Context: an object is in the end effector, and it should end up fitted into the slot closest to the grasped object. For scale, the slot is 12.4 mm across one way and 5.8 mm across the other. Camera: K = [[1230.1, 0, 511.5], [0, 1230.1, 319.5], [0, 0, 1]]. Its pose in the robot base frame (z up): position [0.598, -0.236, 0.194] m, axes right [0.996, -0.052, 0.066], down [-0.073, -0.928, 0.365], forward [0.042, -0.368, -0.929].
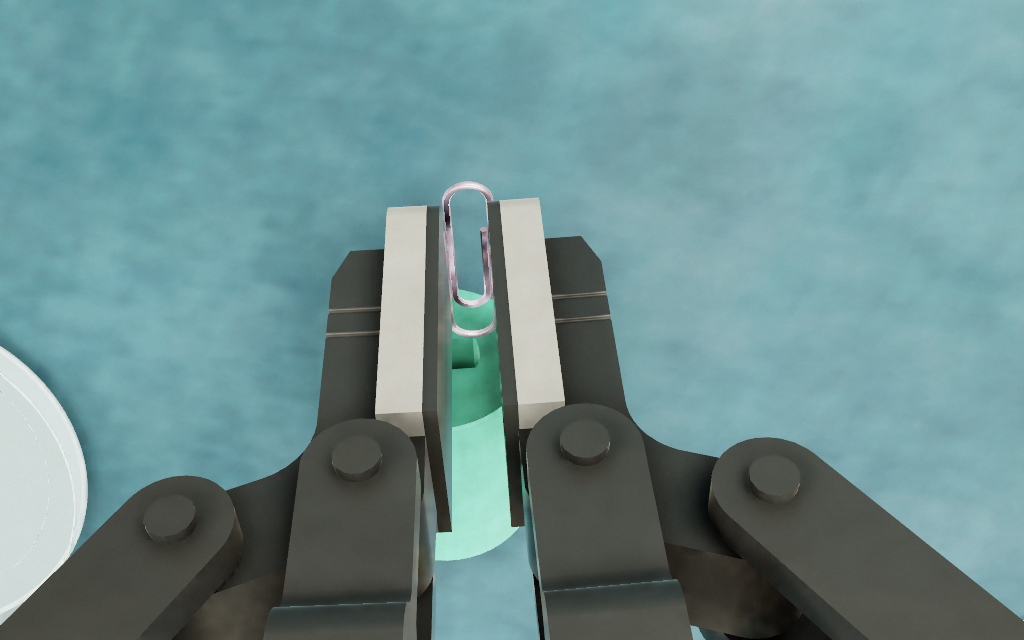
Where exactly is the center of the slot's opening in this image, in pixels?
[436, 355]

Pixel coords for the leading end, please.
[475, 336]

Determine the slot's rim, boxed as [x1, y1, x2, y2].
[392, 337, 480, 373]

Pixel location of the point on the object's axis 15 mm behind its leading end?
[468, 261]

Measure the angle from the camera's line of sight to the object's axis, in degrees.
42.4

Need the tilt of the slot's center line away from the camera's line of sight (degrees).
41.7

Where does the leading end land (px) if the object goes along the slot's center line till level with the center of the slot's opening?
[475, 342]

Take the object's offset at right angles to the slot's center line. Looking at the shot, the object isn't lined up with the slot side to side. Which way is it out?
Right

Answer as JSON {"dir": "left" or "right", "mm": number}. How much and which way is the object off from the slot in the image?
{"dir": "right", "mm": 5.8}

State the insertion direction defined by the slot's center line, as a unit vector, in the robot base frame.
[0.00, -0.90, -0.43]

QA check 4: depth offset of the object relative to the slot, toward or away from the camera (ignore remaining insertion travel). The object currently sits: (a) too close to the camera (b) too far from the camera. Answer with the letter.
b

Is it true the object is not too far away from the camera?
No

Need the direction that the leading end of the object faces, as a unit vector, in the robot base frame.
[0.02, -0.90, -0.43]

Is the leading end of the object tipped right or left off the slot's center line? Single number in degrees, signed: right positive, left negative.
1.0

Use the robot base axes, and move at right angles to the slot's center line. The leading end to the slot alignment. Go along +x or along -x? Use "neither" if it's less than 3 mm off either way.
-x

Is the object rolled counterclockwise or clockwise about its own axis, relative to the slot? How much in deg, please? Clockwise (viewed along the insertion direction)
0.6° clockwise

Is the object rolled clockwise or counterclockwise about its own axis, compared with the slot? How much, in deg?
0.6° clockwise

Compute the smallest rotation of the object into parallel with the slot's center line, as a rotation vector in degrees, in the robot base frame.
[0, 0, -1]
